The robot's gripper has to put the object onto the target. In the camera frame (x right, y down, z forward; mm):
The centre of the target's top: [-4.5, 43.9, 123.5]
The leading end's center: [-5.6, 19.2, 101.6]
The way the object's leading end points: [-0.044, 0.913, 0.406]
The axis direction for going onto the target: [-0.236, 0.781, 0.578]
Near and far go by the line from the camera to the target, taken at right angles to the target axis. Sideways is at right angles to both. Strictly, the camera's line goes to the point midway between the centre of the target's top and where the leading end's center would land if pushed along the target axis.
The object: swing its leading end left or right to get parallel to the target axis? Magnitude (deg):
left, 13.5°
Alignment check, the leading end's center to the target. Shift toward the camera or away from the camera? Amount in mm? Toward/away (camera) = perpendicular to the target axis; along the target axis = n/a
away, 4.8 mm
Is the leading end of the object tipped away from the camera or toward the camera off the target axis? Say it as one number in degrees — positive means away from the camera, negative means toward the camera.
-9.9
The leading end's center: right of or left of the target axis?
left
